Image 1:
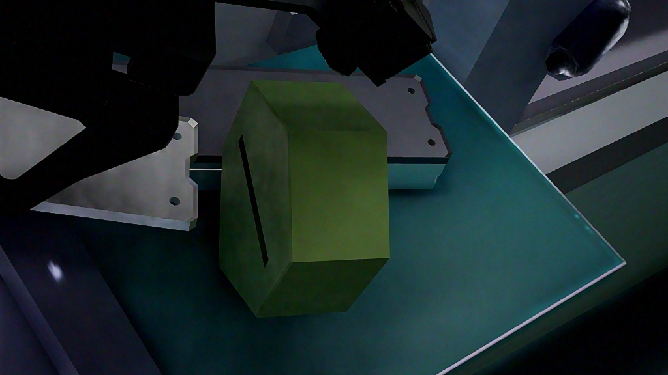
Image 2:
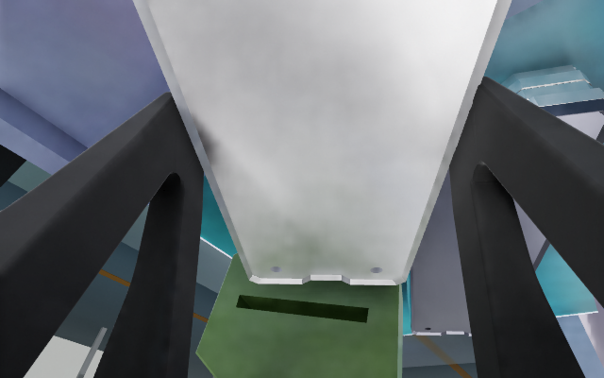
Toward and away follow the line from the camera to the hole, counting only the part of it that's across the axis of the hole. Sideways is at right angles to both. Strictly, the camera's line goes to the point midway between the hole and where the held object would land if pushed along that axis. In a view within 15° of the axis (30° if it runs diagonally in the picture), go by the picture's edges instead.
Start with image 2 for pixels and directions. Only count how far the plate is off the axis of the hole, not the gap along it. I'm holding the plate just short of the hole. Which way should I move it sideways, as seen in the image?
Left.
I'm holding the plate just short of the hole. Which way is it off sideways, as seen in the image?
Right.
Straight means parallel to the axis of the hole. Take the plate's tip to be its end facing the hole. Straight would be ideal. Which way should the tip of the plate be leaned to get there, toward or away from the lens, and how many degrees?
Toward the lens, 6°
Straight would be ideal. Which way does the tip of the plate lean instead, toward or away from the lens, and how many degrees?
Away from the lens, 6°
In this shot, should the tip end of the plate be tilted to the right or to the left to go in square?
It should be tilted to the right.
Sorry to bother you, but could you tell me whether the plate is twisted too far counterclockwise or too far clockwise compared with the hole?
Counterclockwise
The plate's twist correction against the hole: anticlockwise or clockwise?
The twist correction is clockwise.
